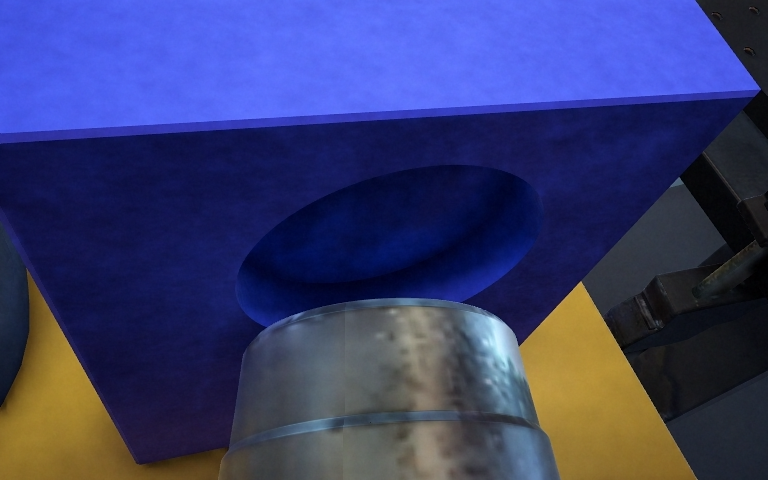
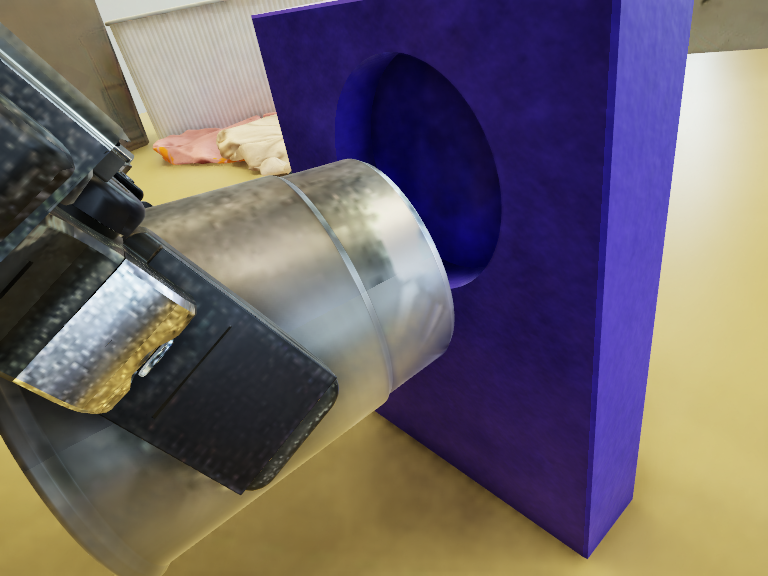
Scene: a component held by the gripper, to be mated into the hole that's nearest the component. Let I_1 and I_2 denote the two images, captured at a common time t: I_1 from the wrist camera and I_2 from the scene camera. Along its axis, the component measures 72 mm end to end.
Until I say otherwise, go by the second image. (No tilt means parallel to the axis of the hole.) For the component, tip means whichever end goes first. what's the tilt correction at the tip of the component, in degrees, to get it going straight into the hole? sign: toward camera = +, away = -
-11°

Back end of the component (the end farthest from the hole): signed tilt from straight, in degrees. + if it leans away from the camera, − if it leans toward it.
11°

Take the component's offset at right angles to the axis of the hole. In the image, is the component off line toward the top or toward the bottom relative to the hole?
Toward the bottom

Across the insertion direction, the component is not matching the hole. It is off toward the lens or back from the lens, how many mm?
Back from the lens, 9 mm.

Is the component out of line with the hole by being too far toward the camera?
No

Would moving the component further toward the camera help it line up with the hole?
Yes
